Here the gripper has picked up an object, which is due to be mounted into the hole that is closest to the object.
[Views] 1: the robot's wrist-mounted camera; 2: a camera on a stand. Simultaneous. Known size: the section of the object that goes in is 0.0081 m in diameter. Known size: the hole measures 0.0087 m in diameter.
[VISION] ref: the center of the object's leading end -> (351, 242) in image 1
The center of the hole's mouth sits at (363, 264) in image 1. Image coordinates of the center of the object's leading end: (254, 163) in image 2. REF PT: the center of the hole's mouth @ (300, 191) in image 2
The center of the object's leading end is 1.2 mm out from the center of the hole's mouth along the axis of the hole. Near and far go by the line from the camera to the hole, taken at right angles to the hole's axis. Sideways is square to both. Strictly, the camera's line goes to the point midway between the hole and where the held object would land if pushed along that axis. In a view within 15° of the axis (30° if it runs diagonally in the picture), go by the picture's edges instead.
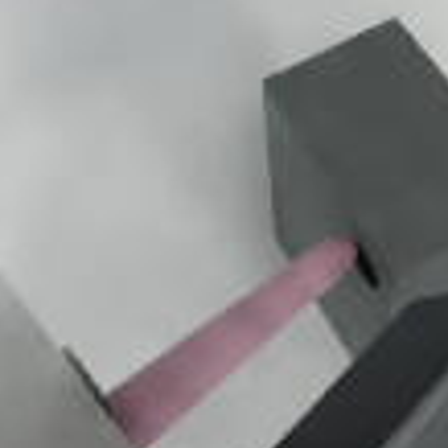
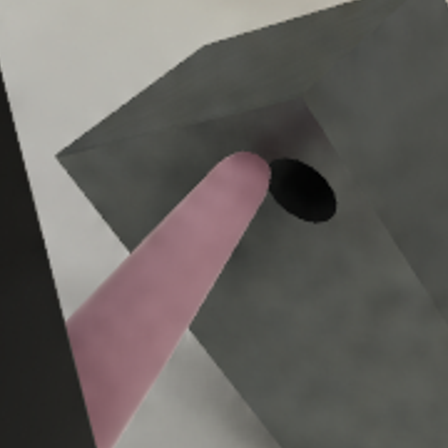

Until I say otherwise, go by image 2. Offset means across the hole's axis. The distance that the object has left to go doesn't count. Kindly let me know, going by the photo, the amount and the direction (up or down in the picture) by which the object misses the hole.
Up, 5 mm
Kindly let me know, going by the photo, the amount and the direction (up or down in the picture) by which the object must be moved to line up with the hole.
Down, 5 mm
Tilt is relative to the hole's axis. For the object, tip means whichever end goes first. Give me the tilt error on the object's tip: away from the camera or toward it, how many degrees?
Away from the camera, 8°
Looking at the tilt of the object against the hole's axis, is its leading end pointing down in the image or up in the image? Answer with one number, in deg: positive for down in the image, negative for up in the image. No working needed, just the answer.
-7
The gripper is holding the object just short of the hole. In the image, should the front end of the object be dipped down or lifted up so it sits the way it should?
down
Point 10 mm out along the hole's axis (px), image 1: (309, 291)
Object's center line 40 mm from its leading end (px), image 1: (151, 401)
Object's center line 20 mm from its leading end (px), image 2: (148, 301)
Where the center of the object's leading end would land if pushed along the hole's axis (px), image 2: (261, 156)
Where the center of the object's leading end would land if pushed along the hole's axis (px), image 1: (357, 239)
